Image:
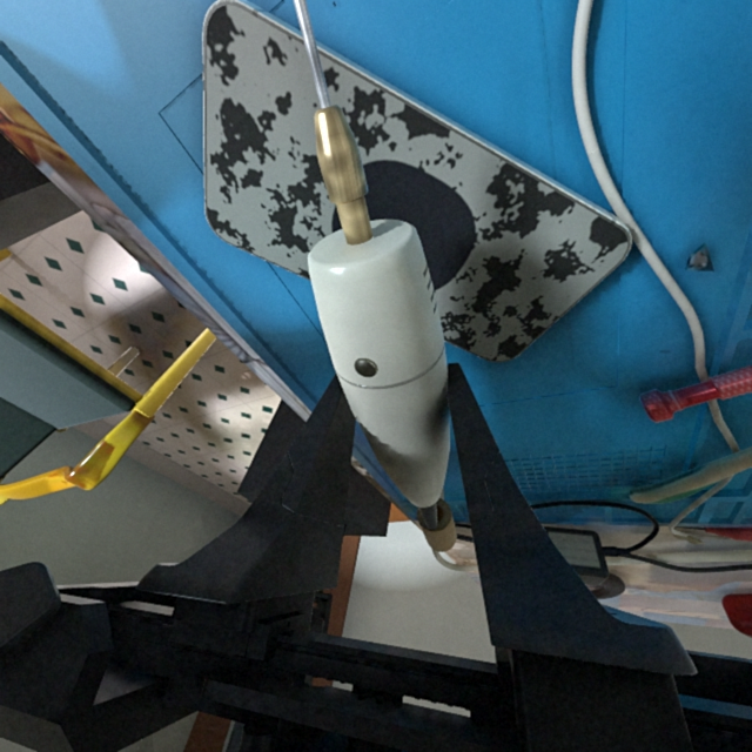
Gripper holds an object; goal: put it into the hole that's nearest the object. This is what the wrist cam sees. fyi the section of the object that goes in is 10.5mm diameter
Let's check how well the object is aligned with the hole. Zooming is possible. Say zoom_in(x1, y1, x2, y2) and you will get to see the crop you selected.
zoom_in(390, 470, 510, 590)
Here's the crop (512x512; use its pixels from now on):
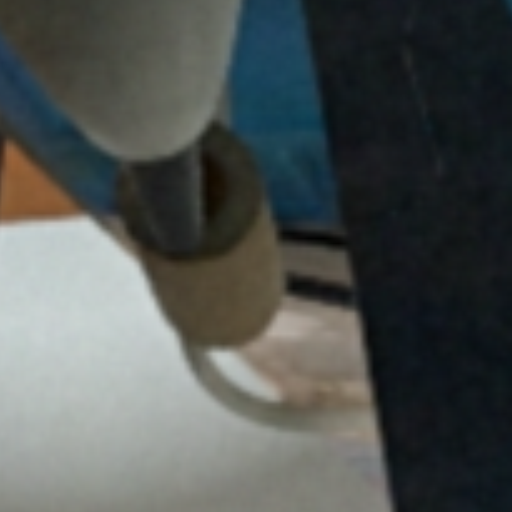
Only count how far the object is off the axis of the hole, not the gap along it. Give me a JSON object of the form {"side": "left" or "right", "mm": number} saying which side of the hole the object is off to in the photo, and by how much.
{"side": "left", "mm": 3.2}
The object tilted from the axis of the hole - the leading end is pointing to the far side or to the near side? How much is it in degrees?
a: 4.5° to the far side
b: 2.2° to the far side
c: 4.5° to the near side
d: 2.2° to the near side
d
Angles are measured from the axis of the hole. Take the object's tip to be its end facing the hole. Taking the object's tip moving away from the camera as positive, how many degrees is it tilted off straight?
-2.2°
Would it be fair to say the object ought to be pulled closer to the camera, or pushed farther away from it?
pushed
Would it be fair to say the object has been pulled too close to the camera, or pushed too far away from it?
pulled
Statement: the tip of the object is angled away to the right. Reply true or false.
false
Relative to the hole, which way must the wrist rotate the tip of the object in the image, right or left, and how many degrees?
Right, 2.0 degrees
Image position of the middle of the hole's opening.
[187, 186]
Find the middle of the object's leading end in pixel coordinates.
[179, 234]
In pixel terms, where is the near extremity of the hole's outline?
[201, 226]
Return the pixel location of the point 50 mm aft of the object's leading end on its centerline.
[132, 50]
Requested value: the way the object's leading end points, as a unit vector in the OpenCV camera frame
[0.22, 0.72, 0.65]
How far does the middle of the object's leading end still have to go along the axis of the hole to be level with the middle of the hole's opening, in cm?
0.21 cm
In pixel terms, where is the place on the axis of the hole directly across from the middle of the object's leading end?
[185, 180]
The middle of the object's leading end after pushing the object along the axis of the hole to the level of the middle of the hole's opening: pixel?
[181, 240]
